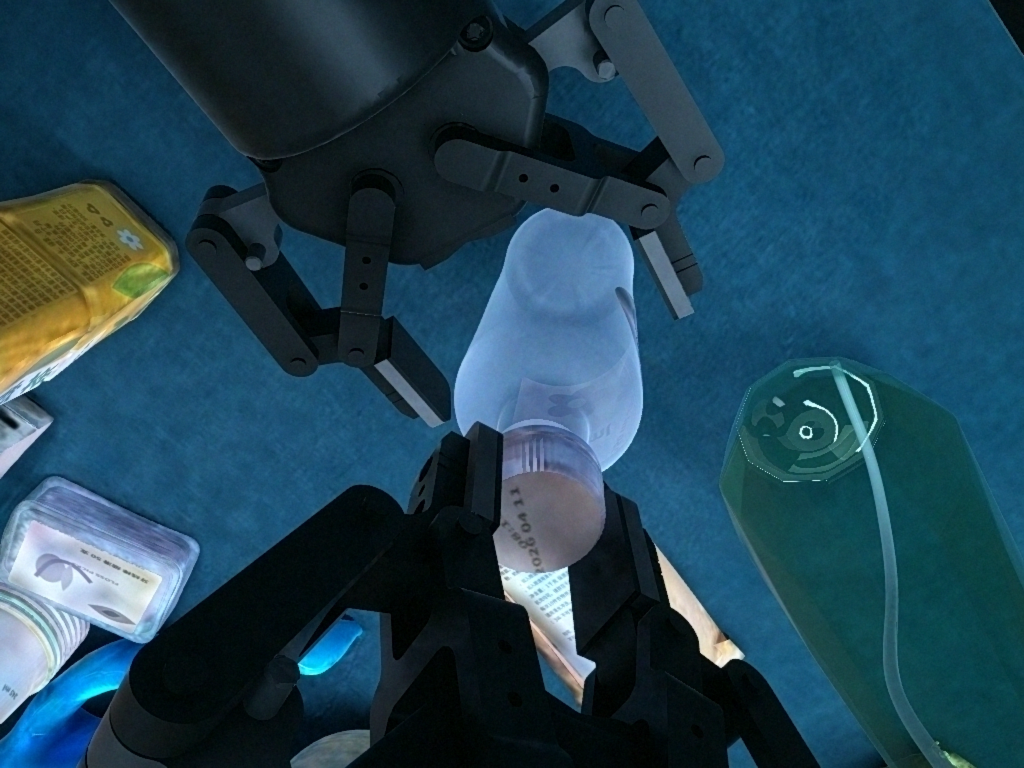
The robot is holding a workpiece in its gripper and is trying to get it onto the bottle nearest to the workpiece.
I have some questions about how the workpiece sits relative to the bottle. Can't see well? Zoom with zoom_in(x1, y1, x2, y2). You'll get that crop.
zoom_in(430, 420, 640, 630)
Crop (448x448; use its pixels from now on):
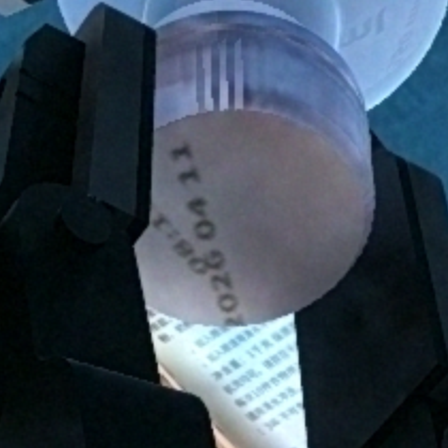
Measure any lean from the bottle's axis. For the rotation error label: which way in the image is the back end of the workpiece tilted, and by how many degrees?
Right, 6°
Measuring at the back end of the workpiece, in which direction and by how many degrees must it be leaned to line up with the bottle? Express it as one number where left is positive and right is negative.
+6°
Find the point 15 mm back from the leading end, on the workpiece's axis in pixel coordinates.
[234, 206]
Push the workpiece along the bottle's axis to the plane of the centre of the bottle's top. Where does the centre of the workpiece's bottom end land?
[230, 104]
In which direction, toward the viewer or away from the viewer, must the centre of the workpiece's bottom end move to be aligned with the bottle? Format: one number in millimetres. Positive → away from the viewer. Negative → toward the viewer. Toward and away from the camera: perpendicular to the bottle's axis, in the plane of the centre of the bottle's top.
-2.0
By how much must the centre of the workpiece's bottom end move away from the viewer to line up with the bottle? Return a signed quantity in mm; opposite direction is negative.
-2.0
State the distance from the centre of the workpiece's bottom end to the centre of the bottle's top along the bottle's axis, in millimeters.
5.8 mm
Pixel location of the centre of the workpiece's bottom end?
[227, 129]
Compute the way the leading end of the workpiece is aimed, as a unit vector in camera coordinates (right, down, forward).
[-0.02, -0.46, 0.89]
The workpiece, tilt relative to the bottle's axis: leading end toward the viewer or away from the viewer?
Toward
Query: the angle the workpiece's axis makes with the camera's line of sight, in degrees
35°
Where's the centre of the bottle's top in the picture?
[230, 89]
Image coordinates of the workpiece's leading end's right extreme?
[365, 135]
